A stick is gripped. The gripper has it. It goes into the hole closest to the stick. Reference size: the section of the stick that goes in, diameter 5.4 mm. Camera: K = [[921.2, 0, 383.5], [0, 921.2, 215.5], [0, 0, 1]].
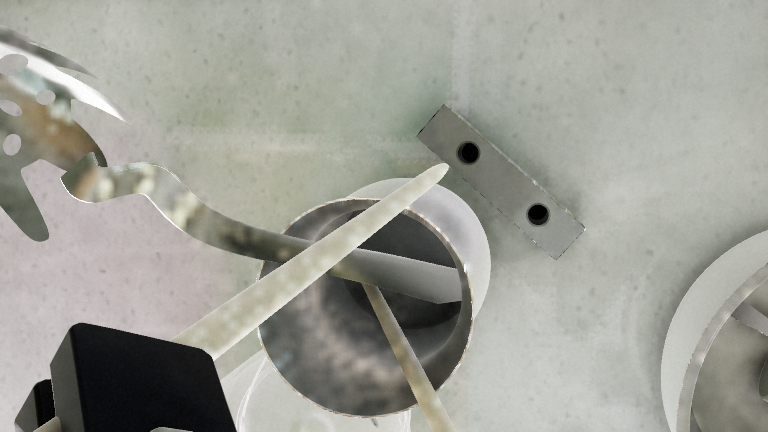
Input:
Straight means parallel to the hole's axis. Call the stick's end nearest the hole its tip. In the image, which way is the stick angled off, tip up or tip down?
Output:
Tip up
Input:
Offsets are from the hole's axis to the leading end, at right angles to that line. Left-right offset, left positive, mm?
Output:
1.6 mm
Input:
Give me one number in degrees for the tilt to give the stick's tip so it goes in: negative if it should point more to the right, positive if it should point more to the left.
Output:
+8°
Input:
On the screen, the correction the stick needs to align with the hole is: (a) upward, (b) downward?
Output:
(a) upward
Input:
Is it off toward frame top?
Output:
No
